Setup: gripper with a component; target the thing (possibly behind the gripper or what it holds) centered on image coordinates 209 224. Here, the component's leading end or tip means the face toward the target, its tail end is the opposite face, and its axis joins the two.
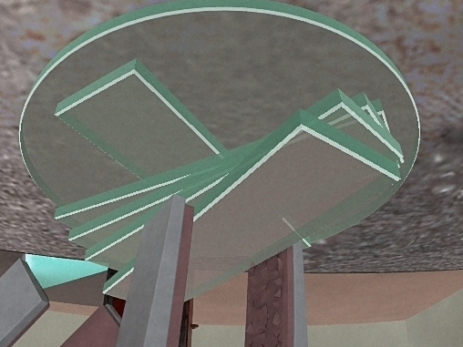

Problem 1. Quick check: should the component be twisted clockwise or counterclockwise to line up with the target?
clockwise
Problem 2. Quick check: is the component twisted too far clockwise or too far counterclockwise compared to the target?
counterclockwise
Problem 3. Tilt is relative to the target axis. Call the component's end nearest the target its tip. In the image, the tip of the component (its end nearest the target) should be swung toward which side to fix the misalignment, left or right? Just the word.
left
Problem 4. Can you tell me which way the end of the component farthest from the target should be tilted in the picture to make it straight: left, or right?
Right
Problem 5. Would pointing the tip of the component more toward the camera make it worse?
No
